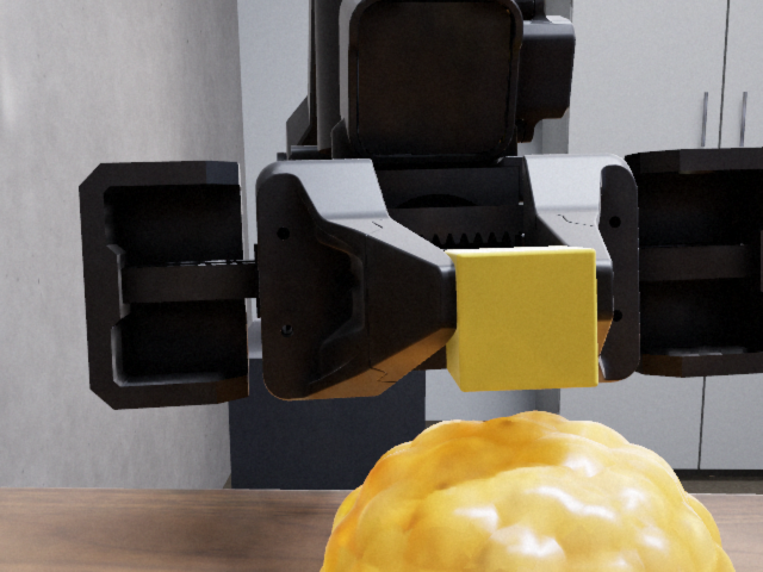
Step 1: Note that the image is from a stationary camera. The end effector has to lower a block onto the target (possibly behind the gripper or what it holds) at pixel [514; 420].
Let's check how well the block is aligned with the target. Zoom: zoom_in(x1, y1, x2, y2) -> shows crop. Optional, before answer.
zoom_in(370, 230, 650, 510)
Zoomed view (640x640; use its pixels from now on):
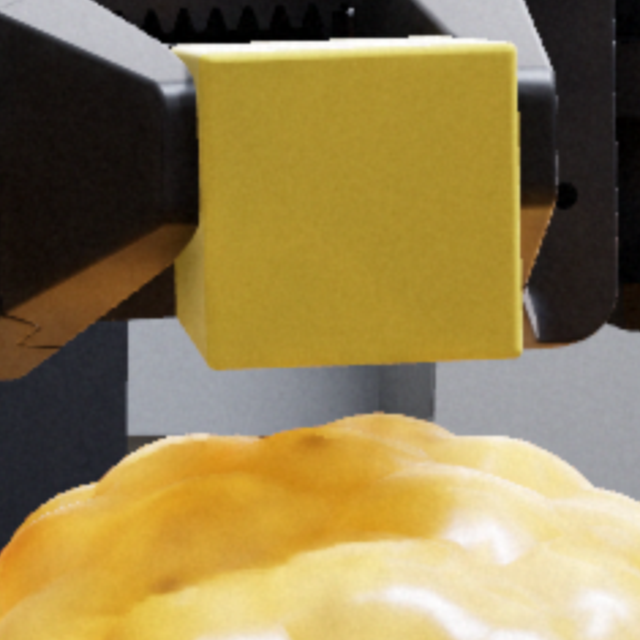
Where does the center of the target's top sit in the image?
[331, 436]
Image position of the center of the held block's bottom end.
[338, 339]
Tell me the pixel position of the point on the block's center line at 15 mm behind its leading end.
[333, 160]
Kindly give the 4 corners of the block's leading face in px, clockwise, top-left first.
[176, 322], [450, 311], [524, 360], [208, 372]
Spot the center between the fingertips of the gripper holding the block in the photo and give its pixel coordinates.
[384, 158]
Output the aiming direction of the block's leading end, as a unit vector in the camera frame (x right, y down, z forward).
[0.03, 1.00, 0.06]
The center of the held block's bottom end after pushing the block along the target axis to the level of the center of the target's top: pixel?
[335, 447]
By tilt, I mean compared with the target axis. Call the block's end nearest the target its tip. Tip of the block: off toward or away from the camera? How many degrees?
Toward, 6.7°
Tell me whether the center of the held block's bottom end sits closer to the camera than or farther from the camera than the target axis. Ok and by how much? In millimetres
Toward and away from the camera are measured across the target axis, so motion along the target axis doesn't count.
3 mm closer
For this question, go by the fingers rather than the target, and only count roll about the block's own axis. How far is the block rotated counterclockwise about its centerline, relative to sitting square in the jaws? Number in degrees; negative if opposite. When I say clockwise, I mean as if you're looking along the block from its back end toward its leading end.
-5.5
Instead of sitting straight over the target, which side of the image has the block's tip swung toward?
Right
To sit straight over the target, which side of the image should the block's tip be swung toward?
Left
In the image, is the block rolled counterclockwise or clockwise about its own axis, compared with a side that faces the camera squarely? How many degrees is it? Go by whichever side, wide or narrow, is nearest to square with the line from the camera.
10.0° counterclockwise
